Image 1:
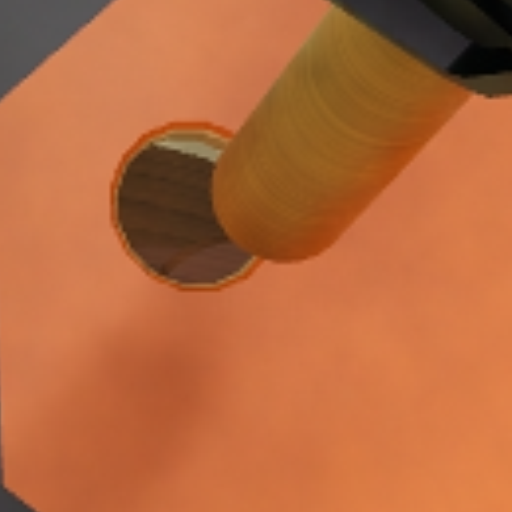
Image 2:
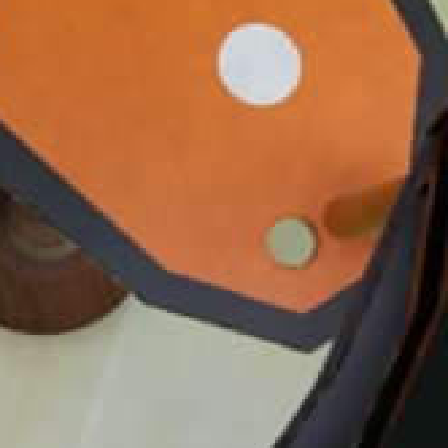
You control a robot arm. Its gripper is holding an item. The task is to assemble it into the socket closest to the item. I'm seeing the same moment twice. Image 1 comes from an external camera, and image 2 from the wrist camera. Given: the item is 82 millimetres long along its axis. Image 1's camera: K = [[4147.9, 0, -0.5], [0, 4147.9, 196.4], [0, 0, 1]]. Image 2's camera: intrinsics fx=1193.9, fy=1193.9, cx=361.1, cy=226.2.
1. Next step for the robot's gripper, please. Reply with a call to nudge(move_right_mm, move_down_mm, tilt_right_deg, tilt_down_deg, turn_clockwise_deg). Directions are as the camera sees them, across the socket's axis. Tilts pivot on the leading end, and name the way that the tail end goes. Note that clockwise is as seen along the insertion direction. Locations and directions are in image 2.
nudge(-4.4, 1.6, -3, -4, 0)
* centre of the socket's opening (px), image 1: (195, 205)
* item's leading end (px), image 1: (277, 198)
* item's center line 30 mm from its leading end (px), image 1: (396, 55)
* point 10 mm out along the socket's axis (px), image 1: (239, 165)
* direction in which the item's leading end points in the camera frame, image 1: [-0.13, 0.23, 0.96]
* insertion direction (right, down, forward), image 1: [-0.21, 0.23, 0.95]
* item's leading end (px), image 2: (342, 218)
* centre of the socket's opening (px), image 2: (292, 241)
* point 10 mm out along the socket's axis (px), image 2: (304, 234)
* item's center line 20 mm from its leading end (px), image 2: (378, 210)
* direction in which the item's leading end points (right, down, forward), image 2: [-0.30, 0.06, 0.95]
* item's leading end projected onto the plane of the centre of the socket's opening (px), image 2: (315, 234)
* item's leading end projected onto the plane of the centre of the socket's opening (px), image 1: (183, 278)
